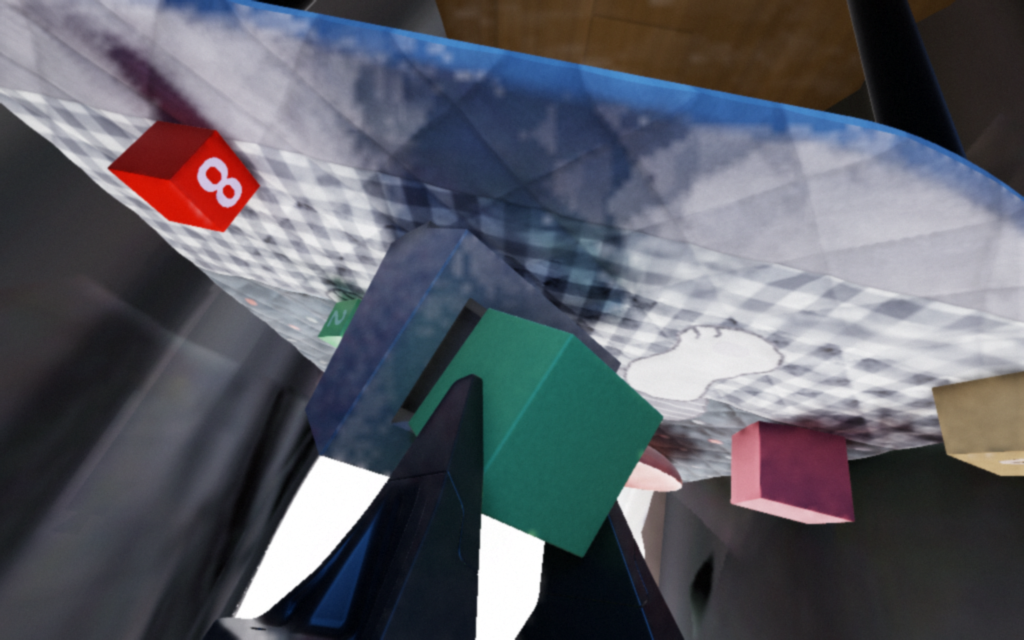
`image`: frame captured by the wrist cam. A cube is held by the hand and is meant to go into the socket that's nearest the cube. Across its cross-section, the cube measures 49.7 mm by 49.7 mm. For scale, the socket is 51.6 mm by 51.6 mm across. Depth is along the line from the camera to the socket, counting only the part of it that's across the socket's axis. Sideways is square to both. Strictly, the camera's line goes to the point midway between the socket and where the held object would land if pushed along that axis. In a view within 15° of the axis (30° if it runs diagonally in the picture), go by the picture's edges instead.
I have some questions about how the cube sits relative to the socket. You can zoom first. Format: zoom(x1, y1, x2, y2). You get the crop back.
zoom(360, 220, 660, 520)
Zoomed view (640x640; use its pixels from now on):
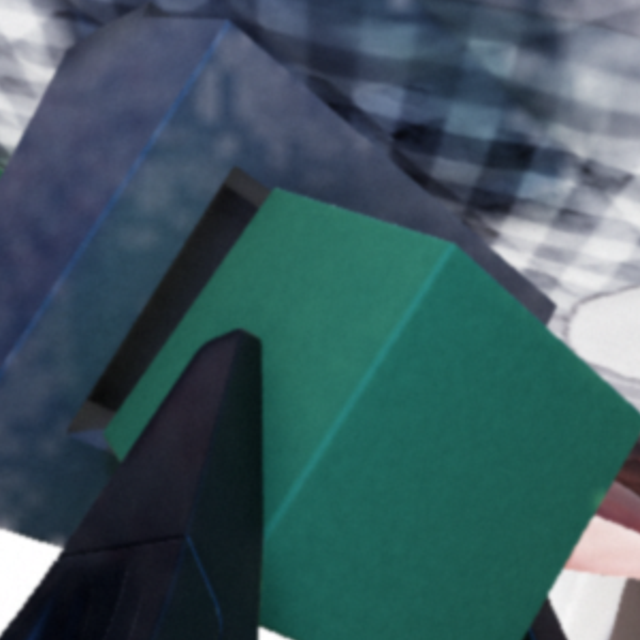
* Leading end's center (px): (291,374)
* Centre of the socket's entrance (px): (261,357)
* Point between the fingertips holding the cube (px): (366,404)
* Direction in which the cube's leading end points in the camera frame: [-0.49, -0.16, 0.86]
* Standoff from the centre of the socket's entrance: 4 mm
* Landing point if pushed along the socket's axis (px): (279,366)

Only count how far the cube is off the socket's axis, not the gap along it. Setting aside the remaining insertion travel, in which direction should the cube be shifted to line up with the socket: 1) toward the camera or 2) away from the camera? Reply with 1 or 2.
1

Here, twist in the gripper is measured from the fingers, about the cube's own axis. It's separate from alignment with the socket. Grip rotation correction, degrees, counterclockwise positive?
+5.4°

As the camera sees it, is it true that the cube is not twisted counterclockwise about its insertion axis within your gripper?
Yes

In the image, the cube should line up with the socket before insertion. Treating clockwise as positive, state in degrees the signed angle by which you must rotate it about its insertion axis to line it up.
-3.3°

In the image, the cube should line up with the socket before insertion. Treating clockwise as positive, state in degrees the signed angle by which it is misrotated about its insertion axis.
+3.3°

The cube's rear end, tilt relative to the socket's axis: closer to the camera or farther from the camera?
Closer

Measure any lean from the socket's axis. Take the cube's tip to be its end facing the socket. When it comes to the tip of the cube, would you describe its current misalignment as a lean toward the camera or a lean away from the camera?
Away
